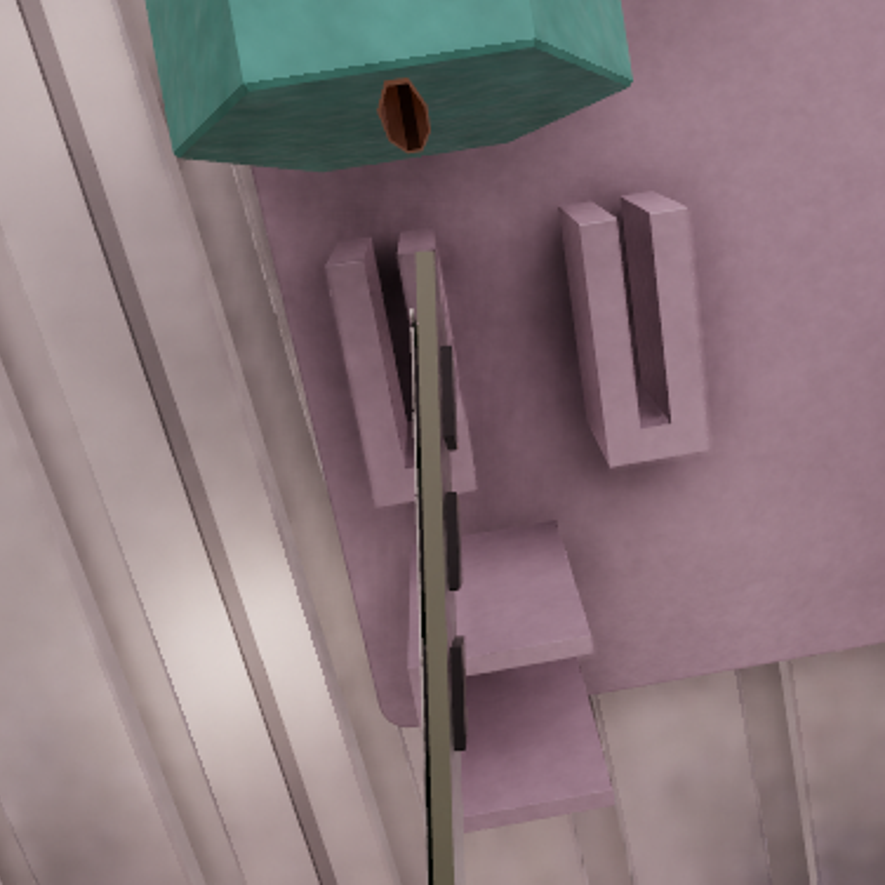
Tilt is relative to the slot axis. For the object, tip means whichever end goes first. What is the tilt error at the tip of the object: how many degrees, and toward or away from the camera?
13.3° away from the camera

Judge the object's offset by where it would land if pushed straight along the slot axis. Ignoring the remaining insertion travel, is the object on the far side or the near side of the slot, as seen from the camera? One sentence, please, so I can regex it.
It is on the near side.

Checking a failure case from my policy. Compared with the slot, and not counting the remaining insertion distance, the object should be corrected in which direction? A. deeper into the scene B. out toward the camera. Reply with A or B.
A

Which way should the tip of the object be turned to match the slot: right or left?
Left

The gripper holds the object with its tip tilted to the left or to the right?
The tip is tilted to the right.
